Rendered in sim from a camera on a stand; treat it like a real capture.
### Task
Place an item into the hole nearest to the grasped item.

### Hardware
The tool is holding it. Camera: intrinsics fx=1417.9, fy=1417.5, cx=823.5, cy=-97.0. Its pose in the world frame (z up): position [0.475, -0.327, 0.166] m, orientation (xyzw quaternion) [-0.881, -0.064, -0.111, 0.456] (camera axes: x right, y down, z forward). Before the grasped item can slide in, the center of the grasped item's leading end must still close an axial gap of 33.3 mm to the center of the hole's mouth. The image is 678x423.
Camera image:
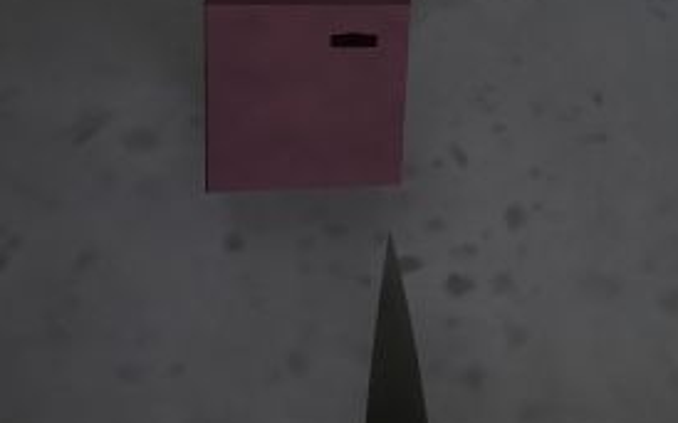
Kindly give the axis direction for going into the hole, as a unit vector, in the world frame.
[-0.26, 0.94, -0.24]
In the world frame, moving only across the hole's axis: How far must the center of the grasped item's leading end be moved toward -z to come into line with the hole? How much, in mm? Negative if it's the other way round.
-3.0
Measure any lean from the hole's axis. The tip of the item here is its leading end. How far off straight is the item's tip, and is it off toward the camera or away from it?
3°, toward the camera
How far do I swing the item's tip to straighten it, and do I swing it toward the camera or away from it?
3°, away from the camera
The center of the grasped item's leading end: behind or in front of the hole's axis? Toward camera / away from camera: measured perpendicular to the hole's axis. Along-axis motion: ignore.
Behind
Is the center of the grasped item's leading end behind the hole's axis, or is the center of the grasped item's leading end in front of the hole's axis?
Behind
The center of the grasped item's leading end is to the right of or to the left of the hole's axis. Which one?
Right
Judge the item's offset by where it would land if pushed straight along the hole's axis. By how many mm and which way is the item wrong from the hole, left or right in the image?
2.9 mm right
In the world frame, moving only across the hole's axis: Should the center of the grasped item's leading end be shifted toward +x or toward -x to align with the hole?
-x
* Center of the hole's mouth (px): (353, 40)
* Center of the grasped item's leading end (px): (390, 234)
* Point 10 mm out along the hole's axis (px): (354, 84)
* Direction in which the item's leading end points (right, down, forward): [-0.28, -0.46, 0.84]
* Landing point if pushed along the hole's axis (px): (380, 63)
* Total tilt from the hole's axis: 3 deg
